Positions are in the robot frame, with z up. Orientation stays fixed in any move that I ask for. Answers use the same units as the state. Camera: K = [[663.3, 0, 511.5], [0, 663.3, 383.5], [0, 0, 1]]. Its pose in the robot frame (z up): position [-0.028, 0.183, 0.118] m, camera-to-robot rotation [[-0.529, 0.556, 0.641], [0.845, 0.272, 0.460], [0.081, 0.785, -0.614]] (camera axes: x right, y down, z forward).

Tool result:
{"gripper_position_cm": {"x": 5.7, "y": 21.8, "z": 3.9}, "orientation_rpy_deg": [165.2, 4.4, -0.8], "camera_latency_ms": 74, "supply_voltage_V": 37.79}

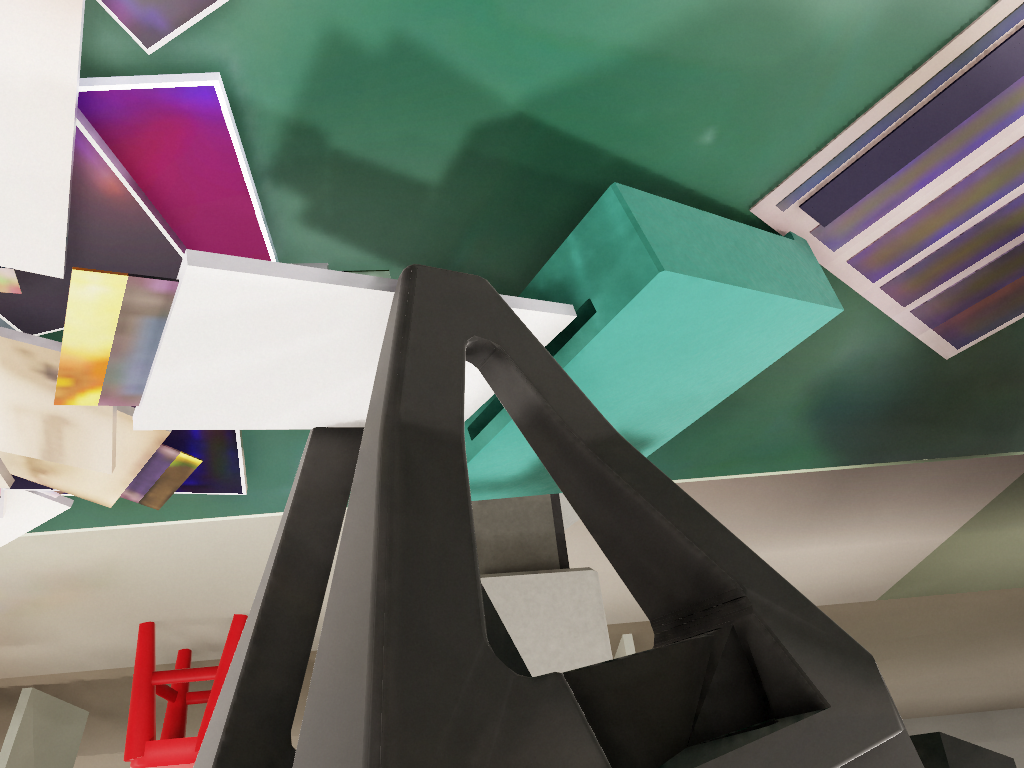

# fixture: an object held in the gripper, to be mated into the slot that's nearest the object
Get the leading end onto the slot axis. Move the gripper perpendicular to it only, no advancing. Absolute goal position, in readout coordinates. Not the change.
{"x": 5.5, "y": 21.9, "z": 4.1}
